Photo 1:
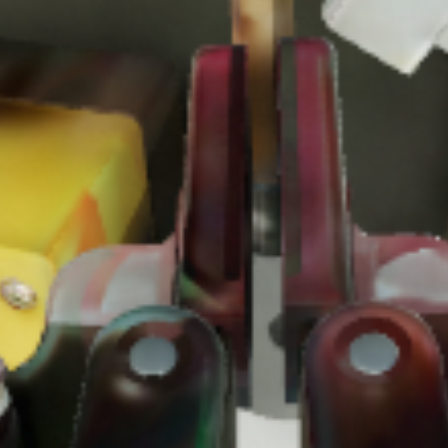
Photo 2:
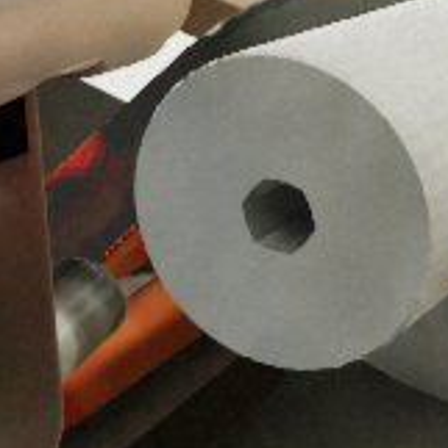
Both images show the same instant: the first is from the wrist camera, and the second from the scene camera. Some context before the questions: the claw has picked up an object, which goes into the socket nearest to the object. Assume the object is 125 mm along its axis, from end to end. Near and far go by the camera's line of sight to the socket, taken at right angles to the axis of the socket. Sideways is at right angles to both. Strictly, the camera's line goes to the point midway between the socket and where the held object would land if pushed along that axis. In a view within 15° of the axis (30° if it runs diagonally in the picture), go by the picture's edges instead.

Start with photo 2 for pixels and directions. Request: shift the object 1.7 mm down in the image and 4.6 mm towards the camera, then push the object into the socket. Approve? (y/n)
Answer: No. That move goes the wrong way. Swing the object's tail end 12° up in the image and 7° towards the camera, pivoting on its leading end. Shift the object 1.7 mm down in the image and 4.6 mm away from the camera. Then guide it straight in.
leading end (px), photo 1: (270, 244)
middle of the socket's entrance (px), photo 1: (292, 330)
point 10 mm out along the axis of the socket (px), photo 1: (293, 297)
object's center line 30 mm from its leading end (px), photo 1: (264, 55)
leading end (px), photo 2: (91, 290)
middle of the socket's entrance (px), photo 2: (278, 216)
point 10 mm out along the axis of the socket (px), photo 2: (217, 249)
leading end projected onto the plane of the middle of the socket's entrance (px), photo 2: (305, 182)
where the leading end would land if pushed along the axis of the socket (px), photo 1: (273, 351)

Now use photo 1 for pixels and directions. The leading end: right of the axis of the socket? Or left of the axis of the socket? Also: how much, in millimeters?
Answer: left, 3.0 mm

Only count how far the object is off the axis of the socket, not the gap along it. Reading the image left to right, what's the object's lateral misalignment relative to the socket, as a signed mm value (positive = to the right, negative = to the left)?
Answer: -3.0 mm
